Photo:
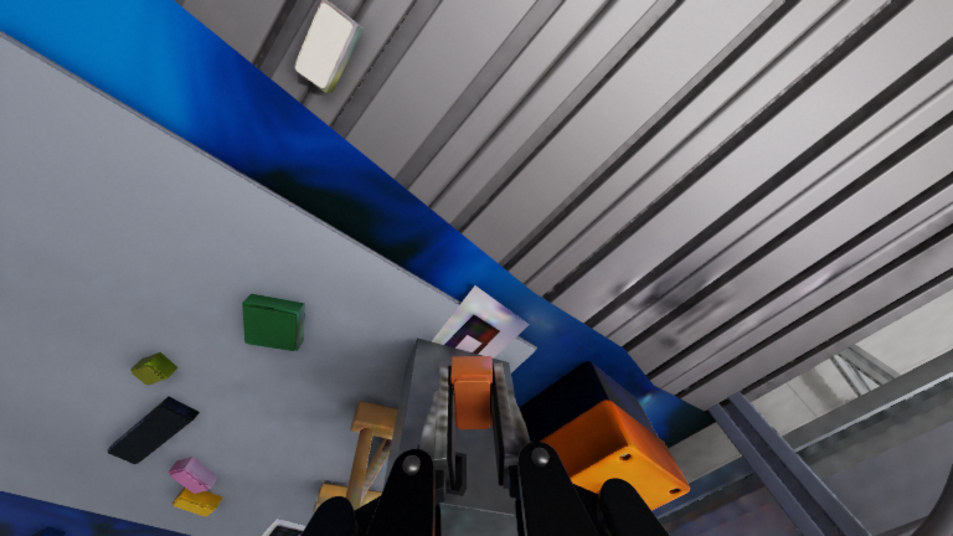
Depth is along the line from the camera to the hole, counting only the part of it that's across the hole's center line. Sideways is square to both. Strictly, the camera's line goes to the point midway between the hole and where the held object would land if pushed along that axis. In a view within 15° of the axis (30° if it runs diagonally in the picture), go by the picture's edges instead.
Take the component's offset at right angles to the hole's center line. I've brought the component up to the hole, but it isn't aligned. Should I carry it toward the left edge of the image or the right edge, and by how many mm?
The left edge, 1.0 mm
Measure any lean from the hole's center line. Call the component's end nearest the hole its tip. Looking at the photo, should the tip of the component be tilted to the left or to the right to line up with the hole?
To the left.
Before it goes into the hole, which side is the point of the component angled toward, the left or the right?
It's angled toward the right.
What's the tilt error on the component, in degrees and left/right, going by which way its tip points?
19° right
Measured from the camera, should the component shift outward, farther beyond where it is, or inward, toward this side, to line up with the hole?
Inward
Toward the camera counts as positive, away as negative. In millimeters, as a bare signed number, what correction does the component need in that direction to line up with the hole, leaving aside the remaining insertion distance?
2.2
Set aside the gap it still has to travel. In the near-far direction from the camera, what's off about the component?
It's too far from the camera.
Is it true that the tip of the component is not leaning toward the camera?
Yes
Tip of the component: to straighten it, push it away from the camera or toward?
Toward
